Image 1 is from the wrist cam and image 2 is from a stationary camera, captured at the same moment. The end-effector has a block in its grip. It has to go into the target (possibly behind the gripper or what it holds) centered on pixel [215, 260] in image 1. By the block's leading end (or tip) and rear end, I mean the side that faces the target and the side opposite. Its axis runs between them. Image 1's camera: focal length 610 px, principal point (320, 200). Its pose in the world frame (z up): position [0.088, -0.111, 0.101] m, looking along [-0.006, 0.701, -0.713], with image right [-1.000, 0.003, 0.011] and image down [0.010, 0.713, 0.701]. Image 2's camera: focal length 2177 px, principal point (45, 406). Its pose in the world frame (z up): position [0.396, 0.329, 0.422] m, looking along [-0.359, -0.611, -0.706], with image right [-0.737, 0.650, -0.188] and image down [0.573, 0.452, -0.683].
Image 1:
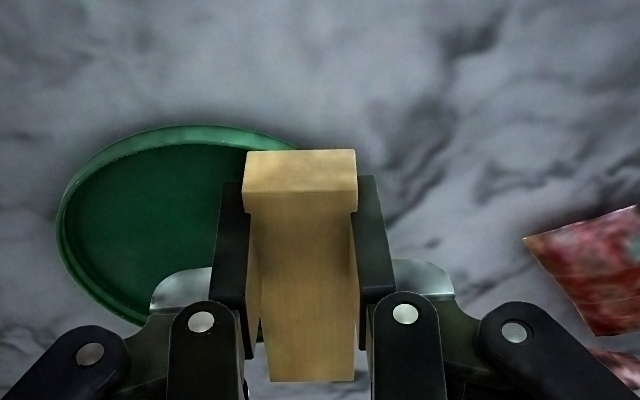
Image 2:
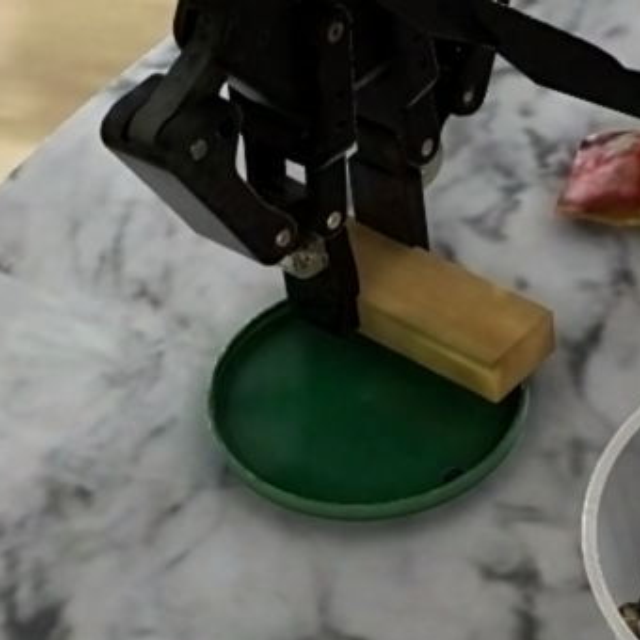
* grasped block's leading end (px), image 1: (307, 259)
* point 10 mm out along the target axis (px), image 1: (211, 289)
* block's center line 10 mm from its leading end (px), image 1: (306, 288)
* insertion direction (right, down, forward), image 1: [-0.01, -0.70, 0.71]
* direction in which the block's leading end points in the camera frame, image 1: [0.00, -0.67, 0.74]
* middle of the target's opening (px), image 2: (364, 387)
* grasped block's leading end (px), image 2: (418, 322)
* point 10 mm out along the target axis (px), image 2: (361, 362)
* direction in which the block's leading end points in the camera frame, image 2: [0.22, 0.70, 0.68]
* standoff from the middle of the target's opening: 2.8 mm
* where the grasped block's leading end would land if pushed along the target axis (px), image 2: (418, 329)
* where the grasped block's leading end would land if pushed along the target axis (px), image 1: (307, 251)

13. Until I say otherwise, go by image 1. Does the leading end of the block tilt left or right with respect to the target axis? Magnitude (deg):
1° right

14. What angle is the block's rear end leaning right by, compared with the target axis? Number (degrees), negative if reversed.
-1

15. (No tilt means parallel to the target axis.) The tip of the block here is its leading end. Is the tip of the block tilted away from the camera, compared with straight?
Yes

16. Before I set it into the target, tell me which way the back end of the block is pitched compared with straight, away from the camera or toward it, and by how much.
Toward the camera by 2°

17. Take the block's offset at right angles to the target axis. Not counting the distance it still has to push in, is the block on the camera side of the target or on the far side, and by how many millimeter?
On the camera side, 6.4 mm.

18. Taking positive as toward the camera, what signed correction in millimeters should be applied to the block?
-6.4 mm
